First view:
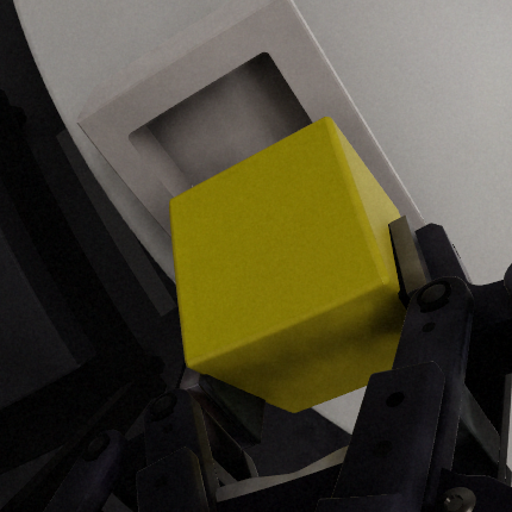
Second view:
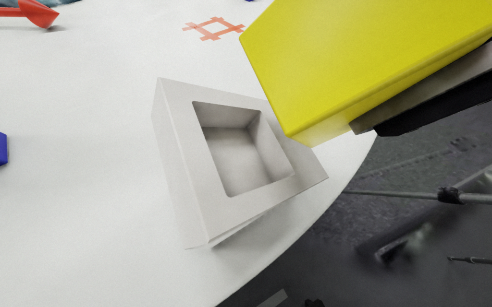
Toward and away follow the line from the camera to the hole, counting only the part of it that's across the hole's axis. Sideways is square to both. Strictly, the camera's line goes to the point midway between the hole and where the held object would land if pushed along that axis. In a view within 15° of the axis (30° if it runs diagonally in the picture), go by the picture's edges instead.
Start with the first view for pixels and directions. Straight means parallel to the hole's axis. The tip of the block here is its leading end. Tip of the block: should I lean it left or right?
Right.

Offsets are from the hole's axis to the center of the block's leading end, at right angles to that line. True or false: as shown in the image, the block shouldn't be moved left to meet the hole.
False

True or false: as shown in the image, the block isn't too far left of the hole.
True

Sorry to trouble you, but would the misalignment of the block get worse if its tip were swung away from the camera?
No

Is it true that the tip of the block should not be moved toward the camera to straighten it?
Yes

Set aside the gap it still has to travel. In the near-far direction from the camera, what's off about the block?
It's too far from the camera.

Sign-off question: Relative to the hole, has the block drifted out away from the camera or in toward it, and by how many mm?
Out away from the camera, 6 mm

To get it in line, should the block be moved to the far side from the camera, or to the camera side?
To the camera side, 6 mm.
